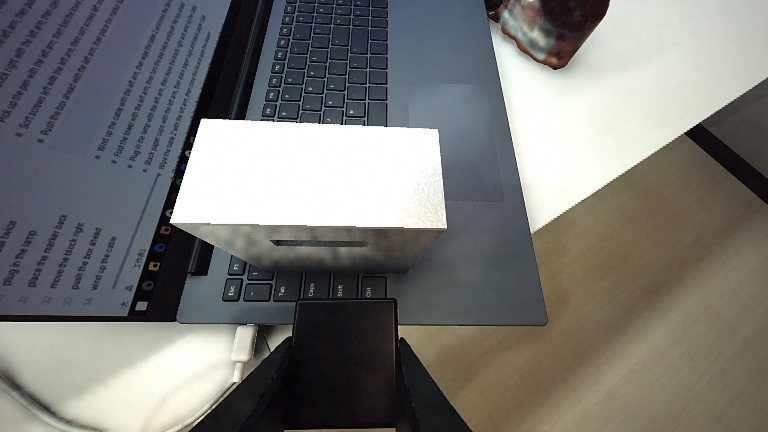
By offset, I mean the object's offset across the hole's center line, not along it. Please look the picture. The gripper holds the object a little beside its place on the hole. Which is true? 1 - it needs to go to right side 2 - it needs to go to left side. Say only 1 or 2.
2

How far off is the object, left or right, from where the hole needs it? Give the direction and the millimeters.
12 mm right

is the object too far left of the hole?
no

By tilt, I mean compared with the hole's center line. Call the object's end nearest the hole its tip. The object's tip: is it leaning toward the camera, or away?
away
